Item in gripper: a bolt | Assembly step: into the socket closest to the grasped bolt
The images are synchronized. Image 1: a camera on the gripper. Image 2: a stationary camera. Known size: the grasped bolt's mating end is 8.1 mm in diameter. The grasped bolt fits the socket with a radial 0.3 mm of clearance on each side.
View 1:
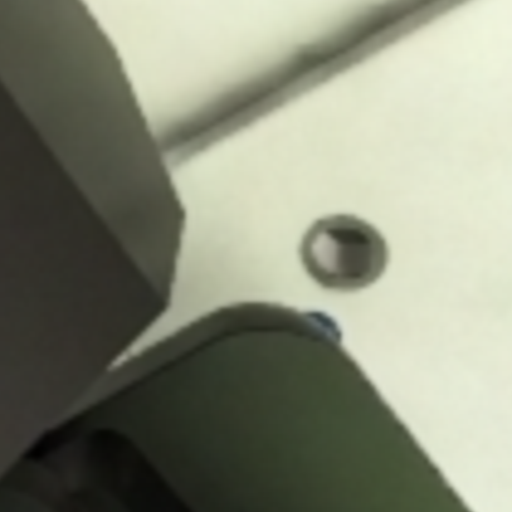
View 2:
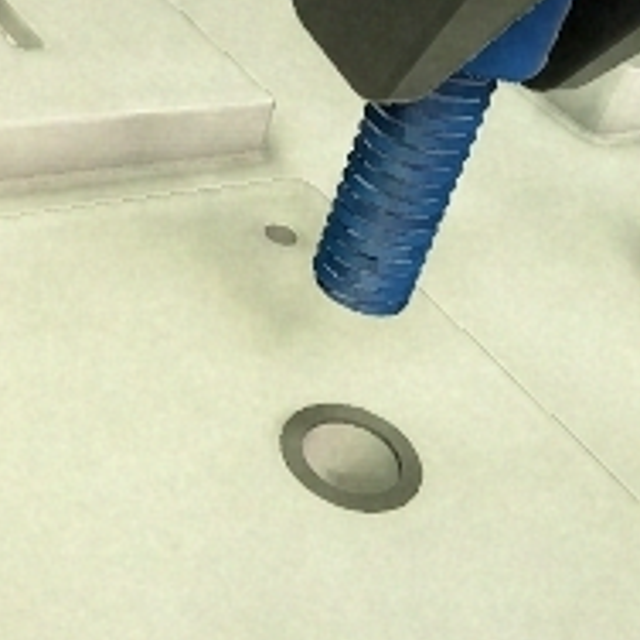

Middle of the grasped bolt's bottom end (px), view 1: (311, 335)
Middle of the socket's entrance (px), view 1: (343, 253)
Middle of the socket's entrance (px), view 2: (352, 455)
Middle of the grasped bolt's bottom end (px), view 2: (359, 284)
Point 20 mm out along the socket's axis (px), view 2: (433, 267)
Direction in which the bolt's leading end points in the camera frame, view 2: [-0.28, 0.77, 0.58]
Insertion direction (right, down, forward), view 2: [-0.28, 0.75, 0.60]
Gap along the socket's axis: 15.4 mm
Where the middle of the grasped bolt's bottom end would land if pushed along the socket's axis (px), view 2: (305, 425)
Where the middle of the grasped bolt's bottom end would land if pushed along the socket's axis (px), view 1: (325, 275)
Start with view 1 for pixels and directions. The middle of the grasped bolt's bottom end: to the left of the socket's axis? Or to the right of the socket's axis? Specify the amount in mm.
Left, 1.9 mm
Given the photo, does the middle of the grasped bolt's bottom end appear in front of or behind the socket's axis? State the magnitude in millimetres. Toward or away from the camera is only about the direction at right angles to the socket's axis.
Behind, 4.4 mm
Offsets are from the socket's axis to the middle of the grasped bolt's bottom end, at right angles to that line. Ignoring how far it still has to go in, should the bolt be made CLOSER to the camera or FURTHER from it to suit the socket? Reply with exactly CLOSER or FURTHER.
CLOSER
